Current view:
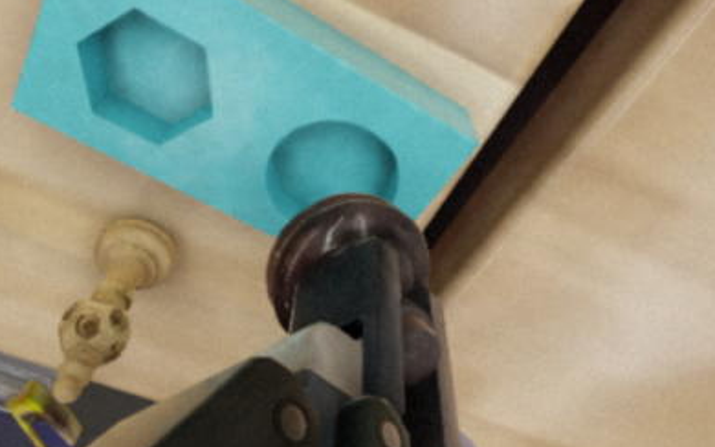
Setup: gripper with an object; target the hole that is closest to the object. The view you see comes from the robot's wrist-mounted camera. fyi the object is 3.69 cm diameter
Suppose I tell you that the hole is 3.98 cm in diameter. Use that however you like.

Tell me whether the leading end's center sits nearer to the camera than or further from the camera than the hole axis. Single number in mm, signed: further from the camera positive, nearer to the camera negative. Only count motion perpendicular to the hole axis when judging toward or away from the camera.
-4
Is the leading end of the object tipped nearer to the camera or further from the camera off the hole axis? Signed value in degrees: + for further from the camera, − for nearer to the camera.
14
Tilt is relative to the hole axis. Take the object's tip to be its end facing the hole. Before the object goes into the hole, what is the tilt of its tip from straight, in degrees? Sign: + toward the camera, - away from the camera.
-14°
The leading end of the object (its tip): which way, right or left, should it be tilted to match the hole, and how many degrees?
Right, 20°
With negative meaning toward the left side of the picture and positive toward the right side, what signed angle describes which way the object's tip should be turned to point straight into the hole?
+20°
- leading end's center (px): (341, 264)
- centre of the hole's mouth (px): (332, 180)
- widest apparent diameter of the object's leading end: 157 px
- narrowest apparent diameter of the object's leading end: 131 px
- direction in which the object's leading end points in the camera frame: [-0.33, -0.34, 0.88]
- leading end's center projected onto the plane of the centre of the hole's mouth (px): (346, 171)
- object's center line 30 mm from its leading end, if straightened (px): (335, 365)
